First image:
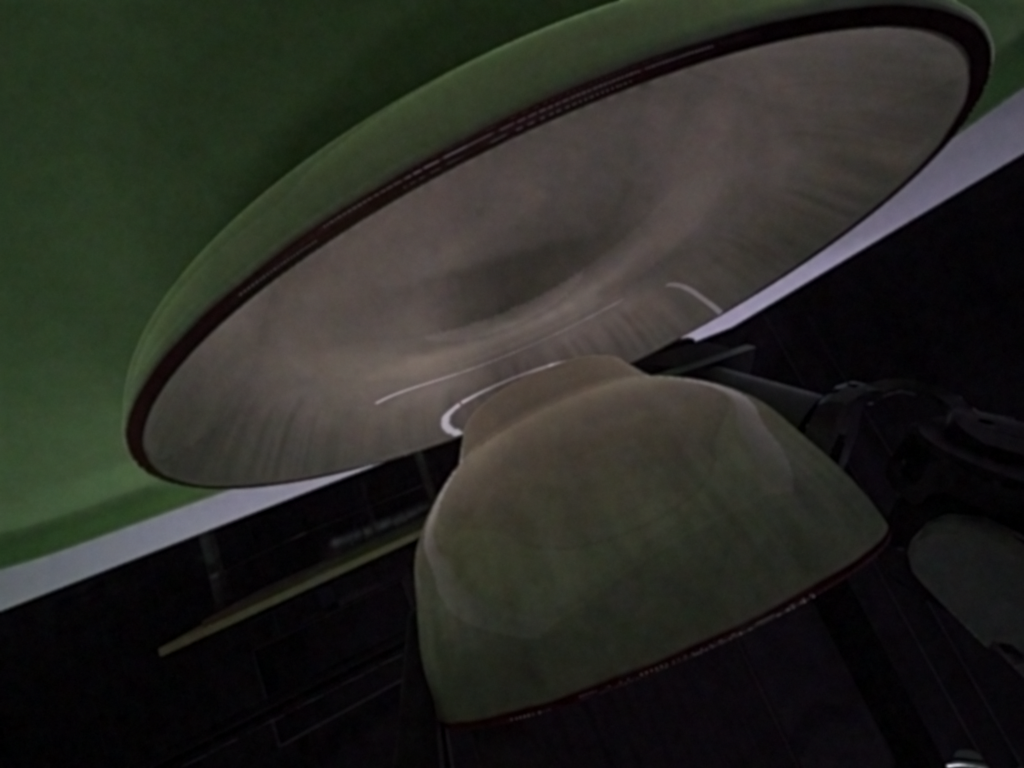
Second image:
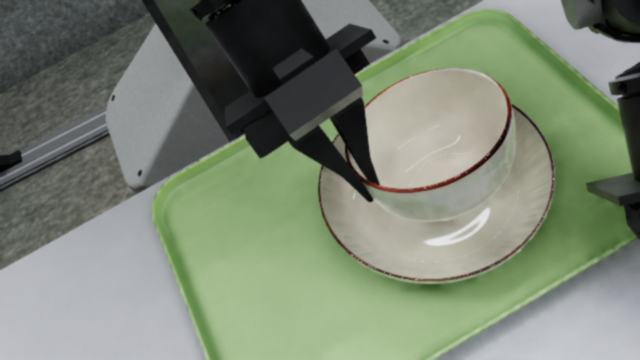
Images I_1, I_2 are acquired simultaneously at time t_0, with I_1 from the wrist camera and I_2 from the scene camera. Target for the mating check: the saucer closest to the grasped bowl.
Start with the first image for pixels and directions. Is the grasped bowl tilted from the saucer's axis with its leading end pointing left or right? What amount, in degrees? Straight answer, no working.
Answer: left, 1.0°
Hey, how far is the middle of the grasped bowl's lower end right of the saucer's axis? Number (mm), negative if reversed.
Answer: -7.5
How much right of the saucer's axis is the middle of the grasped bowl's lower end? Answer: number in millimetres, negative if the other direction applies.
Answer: -7.5
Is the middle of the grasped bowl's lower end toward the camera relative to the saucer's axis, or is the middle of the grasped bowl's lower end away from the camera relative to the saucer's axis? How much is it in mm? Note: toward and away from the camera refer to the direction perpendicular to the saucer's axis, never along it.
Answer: away, 24.4 mm
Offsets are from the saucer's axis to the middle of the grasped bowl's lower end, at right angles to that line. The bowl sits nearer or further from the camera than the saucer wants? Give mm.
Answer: Further, 24.4 mm.
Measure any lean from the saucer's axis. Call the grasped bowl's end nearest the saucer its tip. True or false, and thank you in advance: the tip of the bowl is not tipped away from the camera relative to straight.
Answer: False
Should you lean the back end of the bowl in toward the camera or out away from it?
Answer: away
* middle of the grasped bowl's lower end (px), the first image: (546,405)
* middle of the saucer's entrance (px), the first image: (552,360)
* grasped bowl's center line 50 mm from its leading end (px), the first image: (615,556)
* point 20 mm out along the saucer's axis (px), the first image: (583,426)
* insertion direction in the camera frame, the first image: [-0.39, -0.90, 0.18]
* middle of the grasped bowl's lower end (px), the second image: (450,189)
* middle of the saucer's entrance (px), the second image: (430,173)
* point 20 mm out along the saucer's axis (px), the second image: (428,159)
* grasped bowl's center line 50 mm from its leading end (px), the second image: (431,144)
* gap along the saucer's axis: 8.1 mm
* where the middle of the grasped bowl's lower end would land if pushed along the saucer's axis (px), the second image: (451,195)
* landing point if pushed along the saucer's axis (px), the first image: (536,383)
